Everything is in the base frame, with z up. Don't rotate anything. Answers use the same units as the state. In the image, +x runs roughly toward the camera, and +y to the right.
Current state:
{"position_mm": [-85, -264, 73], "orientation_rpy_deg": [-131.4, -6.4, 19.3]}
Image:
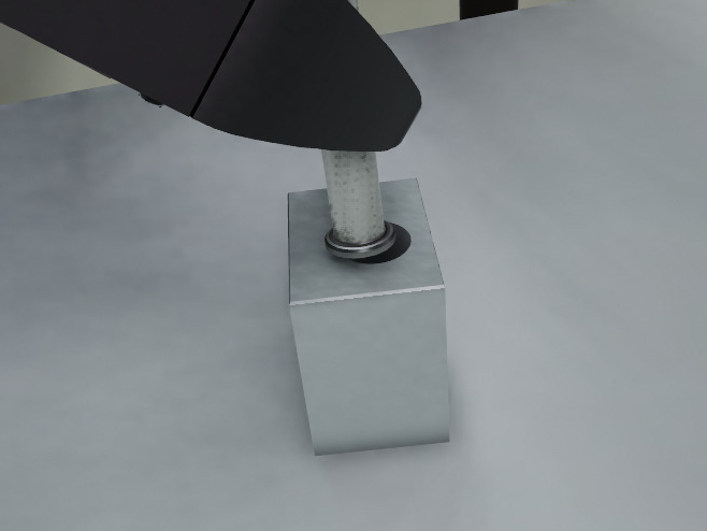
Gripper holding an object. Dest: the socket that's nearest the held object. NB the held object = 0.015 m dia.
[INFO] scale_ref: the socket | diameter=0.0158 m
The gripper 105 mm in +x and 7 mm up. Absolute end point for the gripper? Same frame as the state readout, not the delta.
[20, -264, 80]

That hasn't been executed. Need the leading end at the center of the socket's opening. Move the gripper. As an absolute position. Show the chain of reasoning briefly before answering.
Now at [-85, -264, 73]
Move by [-2, 3, -2]
x: -85 - 2 = -87
y: -264 + 3 = -261
z: 73 - 2 = 71
=> [-87, -261, 71]
